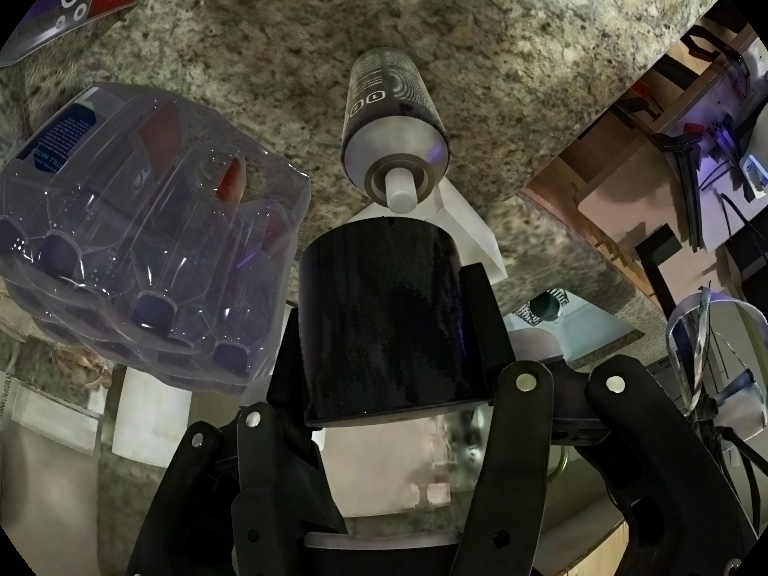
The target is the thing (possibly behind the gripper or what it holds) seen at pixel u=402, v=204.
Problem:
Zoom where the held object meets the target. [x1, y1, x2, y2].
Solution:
[270, 130, 520, 380]
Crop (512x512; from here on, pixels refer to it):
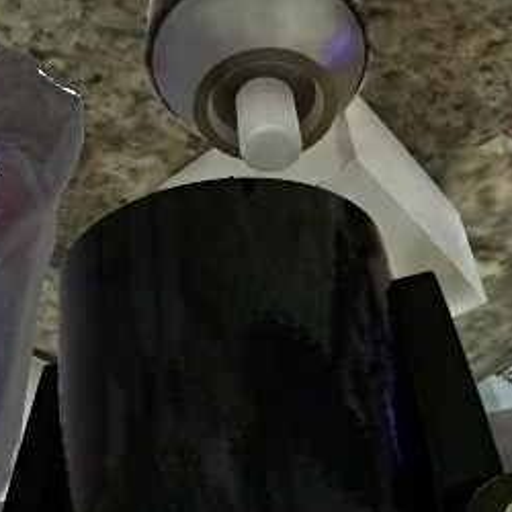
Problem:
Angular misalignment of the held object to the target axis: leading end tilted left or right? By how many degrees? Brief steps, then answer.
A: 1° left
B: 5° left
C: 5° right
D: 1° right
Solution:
Leading end at (223, 283)
30 mm back along its center line: (248, 468)
If it were straight, that would be at (229, 462)
The difference has a component of 17.9 px right
At about 7.28 px/mm, that's 17.9 / 7.28 = 2.5 mm
Its rear end leans asin(2.5 / 30) = 5° that way, so its leading end points left
Final answer: B
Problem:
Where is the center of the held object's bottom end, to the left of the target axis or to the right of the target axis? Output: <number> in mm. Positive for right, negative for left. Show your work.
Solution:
Leading end at (223, 283), target at (271, 153)
Gap along the axis ≈ 30.6 mm
Pushed straight on, it lands at (219, 154)
Its miss has a component of 52.3 px left
Scale that way ≈ 5.28 px/mm
Offset = 52.3 / 5.28 = 9.9 mm
Final answer: -9.9
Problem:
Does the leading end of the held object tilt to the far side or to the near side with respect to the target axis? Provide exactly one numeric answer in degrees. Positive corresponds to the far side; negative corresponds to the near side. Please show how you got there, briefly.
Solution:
If it were straight, the held object would be seen about 53° from end-on
It's seen about 59° from end-on
Its rear end leans 59 - 53 = 6° to the far side, so its leading end points to the near side
Final answer: -6
